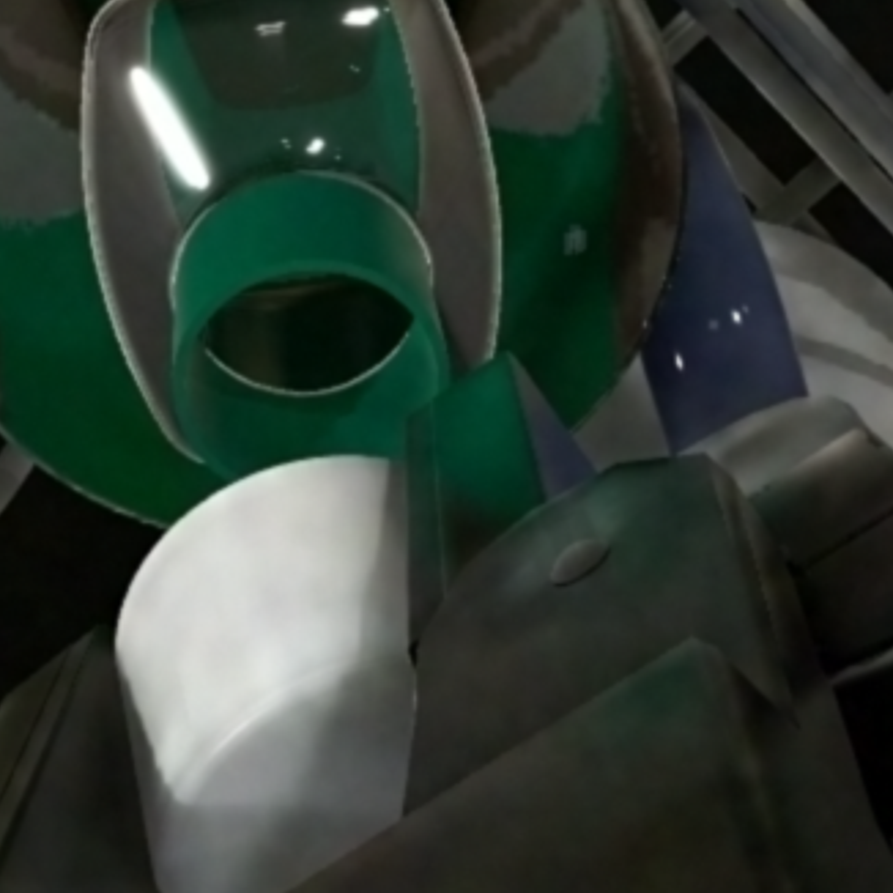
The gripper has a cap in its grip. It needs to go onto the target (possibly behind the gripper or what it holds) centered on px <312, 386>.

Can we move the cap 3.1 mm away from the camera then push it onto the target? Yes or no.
No. Swing the cap's rear end 8° left, pivoting on its leading end. Then make that move, and slide it straight on.

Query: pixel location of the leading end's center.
(324,632)

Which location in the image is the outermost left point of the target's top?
(171,397)

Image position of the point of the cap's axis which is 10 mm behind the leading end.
(360,744)

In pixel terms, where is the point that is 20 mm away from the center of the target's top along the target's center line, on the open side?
(324,535)

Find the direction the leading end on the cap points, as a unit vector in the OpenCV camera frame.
[-0.23, -0.50, 0.84]

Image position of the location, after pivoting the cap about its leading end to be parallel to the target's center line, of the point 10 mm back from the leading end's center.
(332,744)

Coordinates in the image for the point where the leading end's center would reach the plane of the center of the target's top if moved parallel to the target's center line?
(302,349)
